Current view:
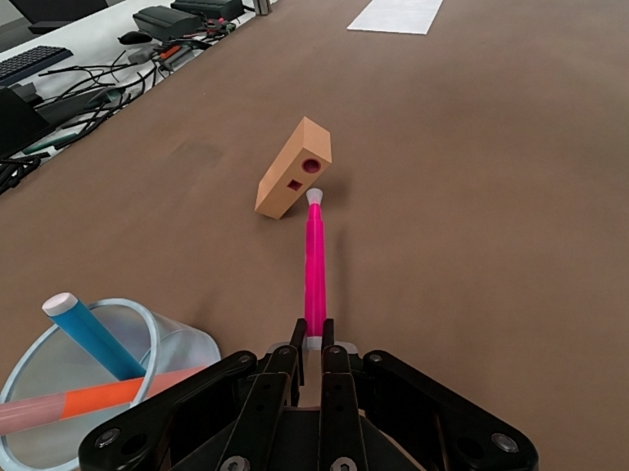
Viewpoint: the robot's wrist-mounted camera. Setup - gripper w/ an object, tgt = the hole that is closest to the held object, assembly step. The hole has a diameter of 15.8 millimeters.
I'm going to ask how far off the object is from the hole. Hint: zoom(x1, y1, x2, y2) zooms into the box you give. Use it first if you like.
zoom(290, 150, 390, 250)
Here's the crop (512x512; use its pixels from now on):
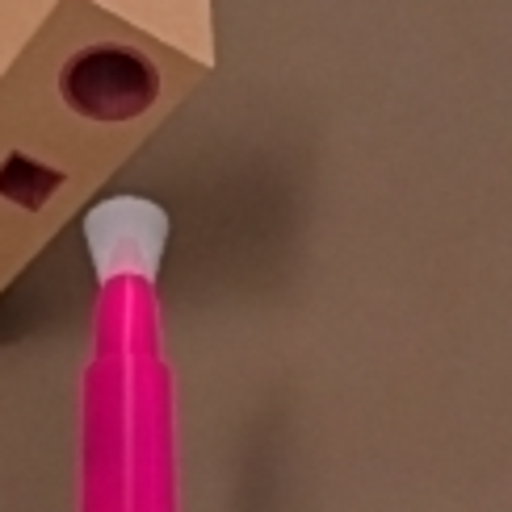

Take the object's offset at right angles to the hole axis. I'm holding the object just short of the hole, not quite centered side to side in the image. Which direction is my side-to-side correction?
Leftward.

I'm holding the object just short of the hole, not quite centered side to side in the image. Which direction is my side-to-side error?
Rightward.

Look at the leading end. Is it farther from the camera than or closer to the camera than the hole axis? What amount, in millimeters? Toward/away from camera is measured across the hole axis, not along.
1.6 mm farther

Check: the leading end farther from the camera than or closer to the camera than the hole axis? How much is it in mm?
1.6 mm farther

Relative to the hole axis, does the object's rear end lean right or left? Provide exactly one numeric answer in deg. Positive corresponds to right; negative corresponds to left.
0

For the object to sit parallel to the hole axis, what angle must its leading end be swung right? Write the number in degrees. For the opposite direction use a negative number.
0

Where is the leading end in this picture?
(126, 218)

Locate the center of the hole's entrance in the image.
(109, 83)

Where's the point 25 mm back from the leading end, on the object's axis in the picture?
(127, 329)

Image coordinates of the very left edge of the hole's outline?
(68, 83)

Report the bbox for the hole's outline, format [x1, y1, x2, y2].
[68, 50, 150, 114]

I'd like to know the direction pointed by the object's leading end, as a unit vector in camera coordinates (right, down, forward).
[0.00, -0.85, 0.52]

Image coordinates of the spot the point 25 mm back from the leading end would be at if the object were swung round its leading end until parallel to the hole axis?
(126, 328)

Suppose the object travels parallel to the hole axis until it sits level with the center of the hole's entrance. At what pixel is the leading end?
(126, 90)
